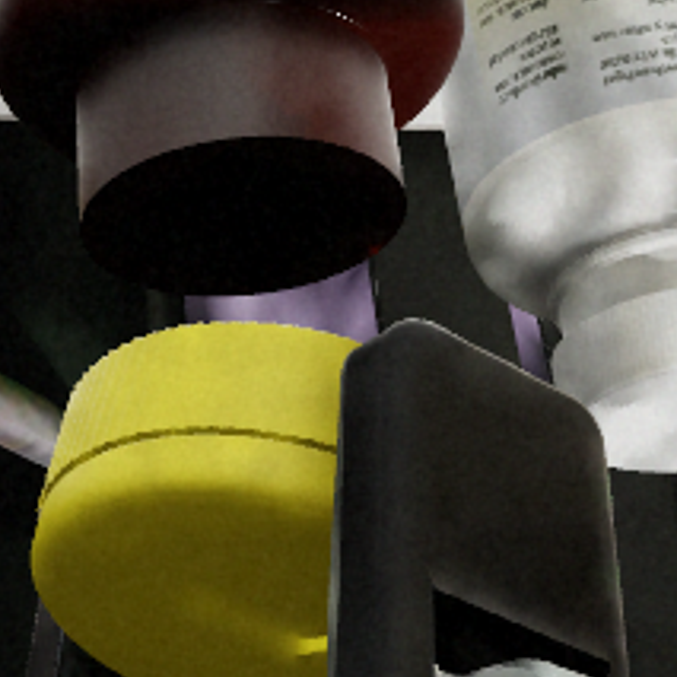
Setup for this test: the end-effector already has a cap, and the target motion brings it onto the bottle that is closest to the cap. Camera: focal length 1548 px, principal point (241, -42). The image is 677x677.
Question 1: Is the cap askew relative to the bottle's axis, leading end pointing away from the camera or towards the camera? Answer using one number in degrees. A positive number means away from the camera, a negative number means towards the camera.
13

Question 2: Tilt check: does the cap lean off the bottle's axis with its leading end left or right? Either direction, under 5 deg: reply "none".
Right

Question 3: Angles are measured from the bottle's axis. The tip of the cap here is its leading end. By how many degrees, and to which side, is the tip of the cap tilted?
14° to the right

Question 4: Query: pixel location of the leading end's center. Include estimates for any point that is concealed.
(287, 463)

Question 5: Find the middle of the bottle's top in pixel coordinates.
(244, 223)

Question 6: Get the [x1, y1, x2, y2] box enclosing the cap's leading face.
[67, 320, 518, 585]

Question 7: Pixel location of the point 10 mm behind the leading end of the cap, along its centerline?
(269, 569)

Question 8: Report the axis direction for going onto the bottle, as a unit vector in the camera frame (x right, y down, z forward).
[-0.08, -0.78, 0.62]

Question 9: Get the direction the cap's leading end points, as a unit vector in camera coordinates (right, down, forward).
[0.17, -0.63, 0.76]

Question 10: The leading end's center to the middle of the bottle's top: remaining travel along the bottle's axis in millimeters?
24.1 mm

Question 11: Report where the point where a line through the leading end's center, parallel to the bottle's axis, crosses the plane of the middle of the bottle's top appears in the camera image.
(262, 220)

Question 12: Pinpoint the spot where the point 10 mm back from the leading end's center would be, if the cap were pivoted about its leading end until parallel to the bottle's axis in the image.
(299, 580)

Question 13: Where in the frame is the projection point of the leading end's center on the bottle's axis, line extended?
(266, 466)
